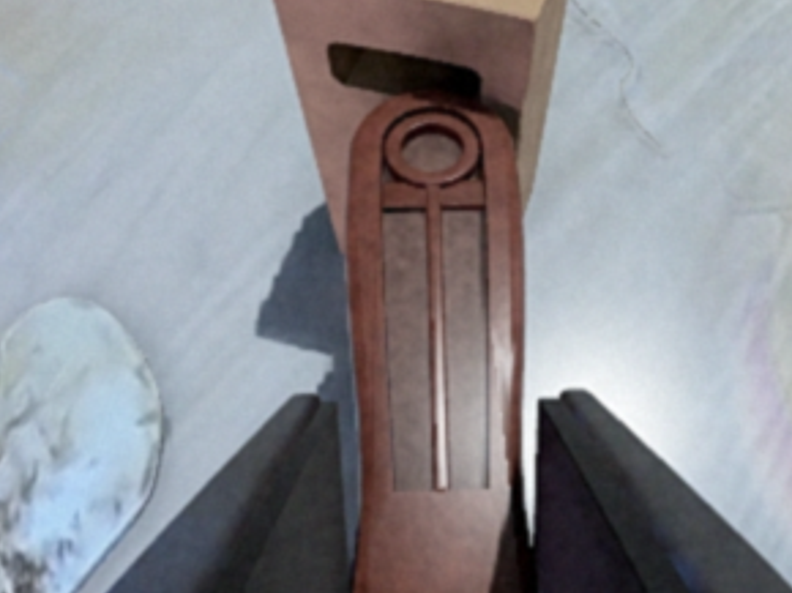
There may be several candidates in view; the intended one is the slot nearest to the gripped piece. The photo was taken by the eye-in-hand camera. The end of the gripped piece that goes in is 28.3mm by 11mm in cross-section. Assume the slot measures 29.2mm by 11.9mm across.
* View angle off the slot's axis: 49°
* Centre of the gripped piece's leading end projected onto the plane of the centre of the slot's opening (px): (433, 97)
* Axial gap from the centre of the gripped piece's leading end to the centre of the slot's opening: 0.0016 m
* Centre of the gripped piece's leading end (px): (430, 103)
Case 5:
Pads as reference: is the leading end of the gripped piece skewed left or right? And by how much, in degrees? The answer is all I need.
0°
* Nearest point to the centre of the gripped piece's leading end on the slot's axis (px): (400, 82)
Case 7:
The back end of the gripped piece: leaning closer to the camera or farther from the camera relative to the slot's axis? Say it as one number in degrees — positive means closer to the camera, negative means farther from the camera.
7
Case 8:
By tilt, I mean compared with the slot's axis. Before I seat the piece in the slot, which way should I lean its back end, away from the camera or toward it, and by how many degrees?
Away from the camera, by 7 degrees.
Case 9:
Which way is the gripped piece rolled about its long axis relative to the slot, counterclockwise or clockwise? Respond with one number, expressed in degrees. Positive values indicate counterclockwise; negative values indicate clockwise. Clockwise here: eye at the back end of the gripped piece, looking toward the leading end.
-1
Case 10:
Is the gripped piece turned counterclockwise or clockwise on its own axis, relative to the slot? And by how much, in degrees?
Clockwise, 1°
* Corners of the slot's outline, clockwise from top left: (324, 40), (482, 70), (480, 114), (333, 83)
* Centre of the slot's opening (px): (403, 76)
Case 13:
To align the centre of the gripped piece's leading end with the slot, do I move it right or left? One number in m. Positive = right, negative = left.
-0.0067
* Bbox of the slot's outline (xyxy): [324, 40, 482, 114]
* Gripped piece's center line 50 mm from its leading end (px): (436, 352)
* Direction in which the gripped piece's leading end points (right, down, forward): [-0.02, -0.97, 0.23]
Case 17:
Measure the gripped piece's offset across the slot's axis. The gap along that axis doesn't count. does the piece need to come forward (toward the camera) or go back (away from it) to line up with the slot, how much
forward, 2.1 mm
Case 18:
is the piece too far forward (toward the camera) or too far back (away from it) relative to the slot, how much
too far back, 2.1 mm
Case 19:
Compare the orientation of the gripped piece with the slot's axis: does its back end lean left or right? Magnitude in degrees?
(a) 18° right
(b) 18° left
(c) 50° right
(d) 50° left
a
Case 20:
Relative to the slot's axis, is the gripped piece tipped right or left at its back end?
Right
